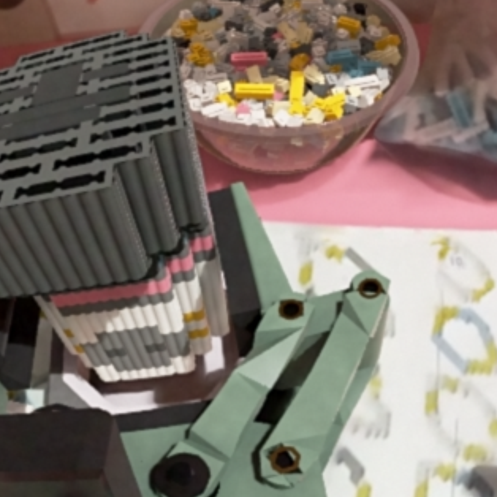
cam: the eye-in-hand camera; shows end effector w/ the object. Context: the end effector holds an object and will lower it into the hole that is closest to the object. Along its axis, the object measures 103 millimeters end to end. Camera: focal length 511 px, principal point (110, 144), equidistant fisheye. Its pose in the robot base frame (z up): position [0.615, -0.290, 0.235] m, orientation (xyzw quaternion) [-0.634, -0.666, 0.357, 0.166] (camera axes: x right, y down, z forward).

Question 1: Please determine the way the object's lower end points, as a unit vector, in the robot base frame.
[0.20, 0.08, -0.98]

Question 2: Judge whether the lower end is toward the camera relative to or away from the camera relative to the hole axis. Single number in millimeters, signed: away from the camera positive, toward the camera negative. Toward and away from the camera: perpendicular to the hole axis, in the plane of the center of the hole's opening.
1

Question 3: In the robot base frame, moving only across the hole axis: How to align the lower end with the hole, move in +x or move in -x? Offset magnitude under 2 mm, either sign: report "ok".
ok

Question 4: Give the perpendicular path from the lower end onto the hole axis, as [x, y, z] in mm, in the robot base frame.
[0.8, 0.7, 0.0]

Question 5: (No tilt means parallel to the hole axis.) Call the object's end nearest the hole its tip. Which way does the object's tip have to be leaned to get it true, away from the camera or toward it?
Away
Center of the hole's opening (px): (156, 334)
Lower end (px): (149, 320)
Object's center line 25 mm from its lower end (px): (133, 279)
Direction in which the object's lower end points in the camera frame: [0.28, 0.81, 0.52]
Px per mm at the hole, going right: 2.5
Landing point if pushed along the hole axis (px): (154, 332)
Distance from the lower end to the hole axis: 1 mm
